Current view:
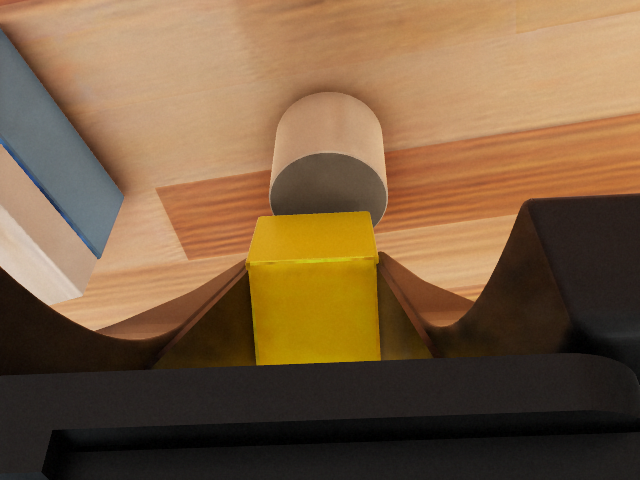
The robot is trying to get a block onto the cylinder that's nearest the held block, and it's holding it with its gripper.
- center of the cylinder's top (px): (328, 201)
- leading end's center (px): (317, 266)
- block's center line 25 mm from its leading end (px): (315, 311)
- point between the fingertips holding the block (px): (312, 268)
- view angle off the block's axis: 24.3°
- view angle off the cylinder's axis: 38.3°
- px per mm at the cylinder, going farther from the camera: 3.1
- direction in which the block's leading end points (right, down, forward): [0.01, -0.37, 0.93]
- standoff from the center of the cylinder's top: 7.9 mm
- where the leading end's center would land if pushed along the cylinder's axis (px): (317, 245)
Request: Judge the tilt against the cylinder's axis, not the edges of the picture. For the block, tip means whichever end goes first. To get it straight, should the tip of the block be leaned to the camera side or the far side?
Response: Lean it 19.8° to the camera side.
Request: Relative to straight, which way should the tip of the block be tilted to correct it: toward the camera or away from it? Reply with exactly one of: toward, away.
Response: toward
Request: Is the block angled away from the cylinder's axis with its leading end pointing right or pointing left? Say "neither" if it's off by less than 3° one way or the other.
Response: neither
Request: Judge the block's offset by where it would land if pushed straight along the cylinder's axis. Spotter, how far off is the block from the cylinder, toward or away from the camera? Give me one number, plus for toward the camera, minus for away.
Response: -15.2 mm
